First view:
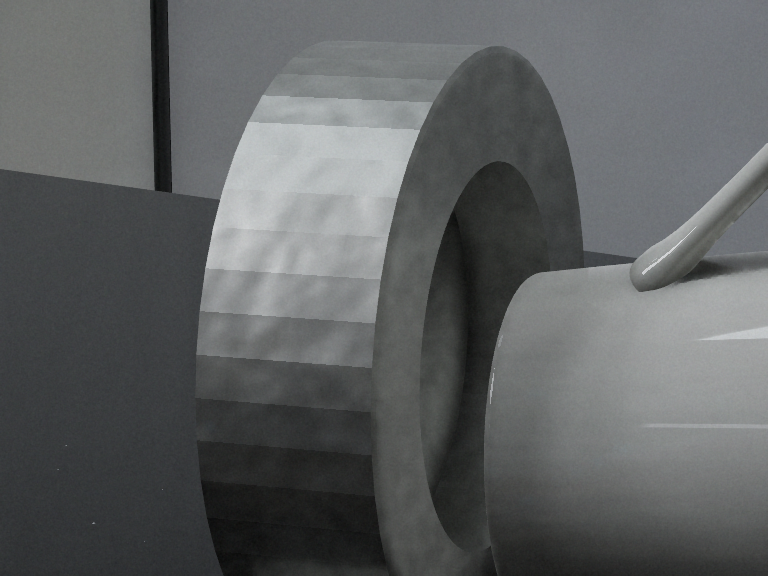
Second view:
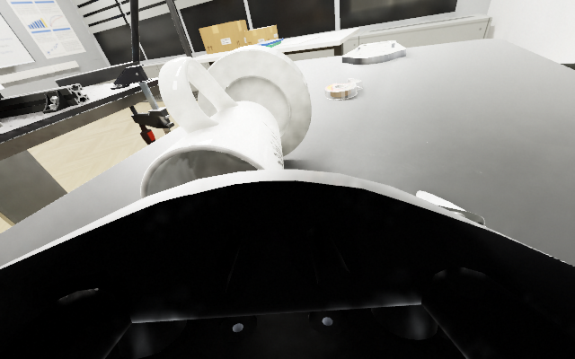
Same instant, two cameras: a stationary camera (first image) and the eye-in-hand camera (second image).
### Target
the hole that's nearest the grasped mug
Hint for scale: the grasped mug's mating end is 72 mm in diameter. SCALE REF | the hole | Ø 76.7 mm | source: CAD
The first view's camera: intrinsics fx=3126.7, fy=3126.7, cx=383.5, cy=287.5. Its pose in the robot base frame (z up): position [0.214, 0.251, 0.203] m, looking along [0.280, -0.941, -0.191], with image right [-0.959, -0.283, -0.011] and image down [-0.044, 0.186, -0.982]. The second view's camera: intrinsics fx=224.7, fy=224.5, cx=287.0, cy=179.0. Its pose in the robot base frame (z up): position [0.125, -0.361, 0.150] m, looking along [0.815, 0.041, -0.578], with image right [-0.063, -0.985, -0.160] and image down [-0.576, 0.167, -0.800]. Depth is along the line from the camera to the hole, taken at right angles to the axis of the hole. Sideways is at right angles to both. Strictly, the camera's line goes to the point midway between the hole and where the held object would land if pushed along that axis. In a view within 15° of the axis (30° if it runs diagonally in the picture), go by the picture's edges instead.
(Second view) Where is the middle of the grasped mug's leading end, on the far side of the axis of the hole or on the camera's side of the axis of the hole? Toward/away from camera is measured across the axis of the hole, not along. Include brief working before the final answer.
The second view: leading end at [247, 133], hole at [255, 114]
The first view: leading end at [538, 451], hole at [489, 356]
Let g be the gap along the axis, d the offset away from the second view's camera, and s the offset to the right in the second view
s ≈ 0.6 mm
In the second view it looks 22.2 mm out along the axis: 0.37 g + 0.93 d = 22.2
In the first view it looks 10.5 mm out along the axis: 0.94 g - 0.12 d + 0.31 s = 10.5
Solving: g = 13.3 mm, d = 18.6 mm
=> far side
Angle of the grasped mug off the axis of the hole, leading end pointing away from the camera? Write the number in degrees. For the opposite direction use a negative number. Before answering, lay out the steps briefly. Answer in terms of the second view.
Leading end at [247, 133]
50 mm back along its center line: [238, 154]
If it were straight, that would be at [238, 157]
The difference has a component of 3.4 px towards the camera
At about 0.94 px/mm, that's 3.4 / 0.94 = 3.6 mm
Its tail end leans asin(3.6 / 50) = 4° that way, so its leading end points away from the camera
=> 4
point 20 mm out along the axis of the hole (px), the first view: [587, 363]
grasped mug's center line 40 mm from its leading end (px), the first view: [741, 453]
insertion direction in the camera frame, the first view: [-0.93, -0.06, 0.37]
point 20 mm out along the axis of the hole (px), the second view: [252, 121]
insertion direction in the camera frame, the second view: [0.03, -0.59, 0.81]
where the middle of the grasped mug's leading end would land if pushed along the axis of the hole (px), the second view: [249, 128]
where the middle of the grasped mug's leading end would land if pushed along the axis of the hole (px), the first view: [472, 445]
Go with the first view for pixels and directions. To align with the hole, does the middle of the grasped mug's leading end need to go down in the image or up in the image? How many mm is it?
up, 17.5 mm
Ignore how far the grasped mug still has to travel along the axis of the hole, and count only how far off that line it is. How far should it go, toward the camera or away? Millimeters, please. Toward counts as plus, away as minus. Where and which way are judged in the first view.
-6.1 mm
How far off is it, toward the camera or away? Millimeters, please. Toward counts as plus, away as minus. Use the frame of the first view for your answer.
+6.1 mm
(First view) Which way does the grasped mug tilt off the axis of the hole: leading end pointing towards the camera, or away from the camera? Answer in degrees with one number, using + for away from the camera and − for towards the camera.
-1
